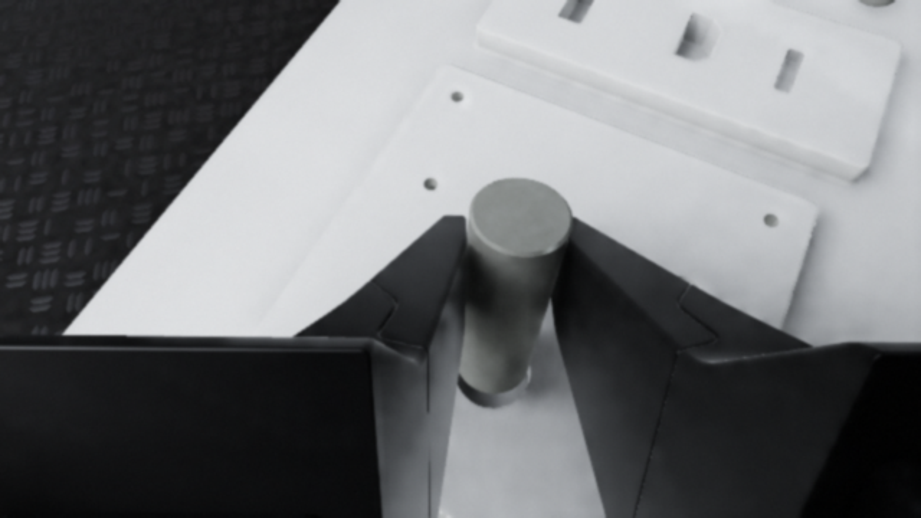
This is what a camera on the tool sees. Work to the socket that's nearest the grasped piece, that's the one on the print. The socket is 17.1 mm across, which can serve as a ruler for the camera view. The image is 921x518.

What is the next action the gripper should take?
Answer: Swing the grasped piece's upper end 5° left and 11° down in the image, pivoting on its bottom. Shift the grasped piece 0.5 mm down in the image. Then push it straight in.
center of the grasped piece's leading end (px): [492, 360]
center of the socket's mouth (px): [492, 369]
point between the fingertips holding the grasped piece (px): [500, 243]
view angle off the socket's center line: 15°
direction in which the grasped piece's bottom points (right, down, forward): [-0.05, 0.60, 0.80]
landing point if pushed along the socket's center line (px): [491, 367]
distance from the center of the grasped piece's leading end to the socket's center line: 0.6 mm
